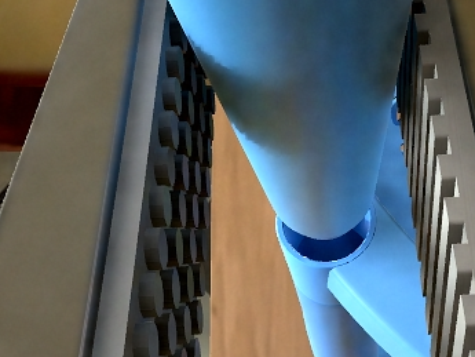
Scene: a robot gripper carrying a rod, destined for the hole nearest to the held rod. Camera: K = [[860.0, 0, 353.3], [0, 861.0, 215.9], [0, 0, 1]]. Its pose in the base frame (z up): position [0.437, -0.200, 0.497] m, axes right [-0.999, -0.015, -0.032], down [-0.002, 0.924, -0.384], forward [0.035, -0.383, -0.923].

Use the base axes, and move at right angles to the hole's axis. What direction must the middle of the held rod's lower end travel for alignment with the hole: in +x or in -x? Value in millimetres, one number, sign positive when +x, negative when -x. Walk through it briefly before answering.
Move right ≈ -0.1 mm, along [-0.98, -0.17, 0.00]
Move away from the camera ≈ -2.3 mm, along [0.17, -0.98, 0.00]
x: -0.1 × -0.98 + -2.3 × 0.17 = -0.3 mm
So: -0.3
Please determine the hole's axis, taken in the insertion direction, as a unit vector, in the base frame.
[0.00, 0.00, -1.00]
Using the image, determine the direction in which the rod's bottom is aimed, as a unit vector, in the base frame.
[0.05, -0.23, -0.97]
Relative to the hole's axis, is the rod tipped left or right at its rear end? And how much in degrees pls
0°
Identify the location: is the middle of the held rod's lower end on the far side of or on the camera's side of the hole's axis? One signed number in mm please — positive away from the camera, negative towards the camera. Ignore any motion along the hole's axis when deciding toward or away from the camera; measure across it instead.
2.3
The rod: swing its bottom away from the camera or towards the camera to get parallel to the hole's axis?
towards
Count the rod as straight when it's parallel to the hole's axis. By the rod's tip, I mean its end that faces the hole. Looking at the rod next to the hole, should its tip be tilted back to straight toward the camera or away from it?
Its tip should be tilted back toward the camera.
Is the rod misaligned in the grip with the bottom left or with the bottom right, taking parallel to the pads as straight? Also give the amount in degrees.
0°
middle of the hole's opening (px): [326, 220]
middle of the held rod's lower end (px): [323, 201]
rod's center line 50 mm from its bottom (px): [316, 147]
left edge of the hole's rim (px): [283, 227]
